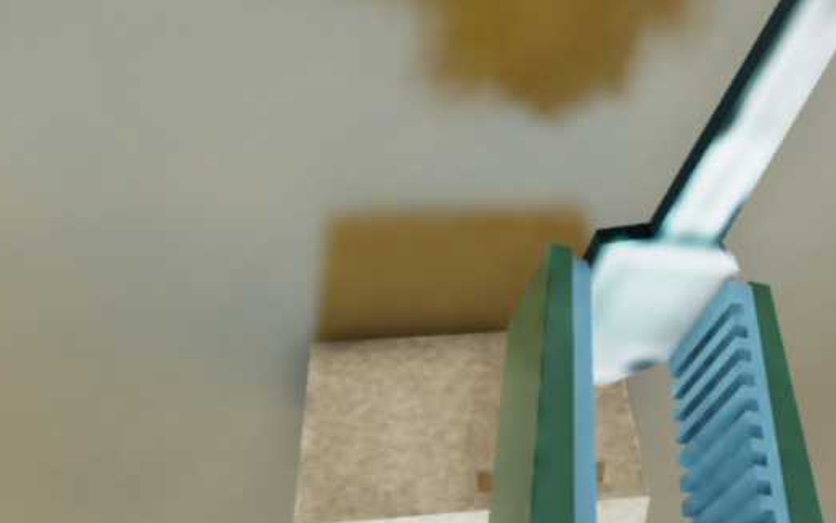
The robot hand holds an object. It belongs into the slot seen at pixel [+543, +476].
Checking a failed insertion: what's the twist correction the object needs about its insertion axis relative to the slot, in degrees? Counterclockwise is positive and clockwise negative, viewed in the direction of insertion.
-3.1°
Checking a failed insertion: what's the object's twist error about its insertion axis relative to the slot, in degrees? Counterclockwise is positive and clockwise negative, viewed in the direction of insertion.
3.1°
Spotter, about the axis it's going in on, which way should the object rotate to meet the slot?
Clockwise
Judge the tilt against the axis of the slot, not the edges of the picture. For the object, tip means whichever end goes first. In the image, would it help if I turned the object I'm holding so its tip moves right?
Yes
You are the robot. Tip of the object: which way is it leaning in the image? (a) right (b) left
b
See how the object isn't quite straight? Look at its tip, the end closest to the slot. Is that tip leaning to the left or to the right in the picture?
Left
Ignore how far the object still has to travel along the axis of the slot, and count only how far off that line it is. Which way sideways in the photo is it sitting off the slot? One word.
right
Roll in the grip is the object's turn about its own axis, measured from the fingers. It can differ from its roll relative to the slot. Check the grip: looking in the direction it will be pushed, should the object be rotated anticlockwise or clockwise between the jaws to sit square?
It should be rotated clockwise between the jaws.
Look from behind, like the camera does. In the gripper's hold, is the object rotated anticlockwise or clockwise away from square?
It's rotated anticlockwise by 8.1 degrees.
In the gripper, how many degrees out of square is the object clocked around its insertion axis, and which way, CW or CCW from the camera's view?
8.1° CCW
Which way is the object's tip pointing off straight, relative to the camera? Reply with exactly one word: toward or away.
away
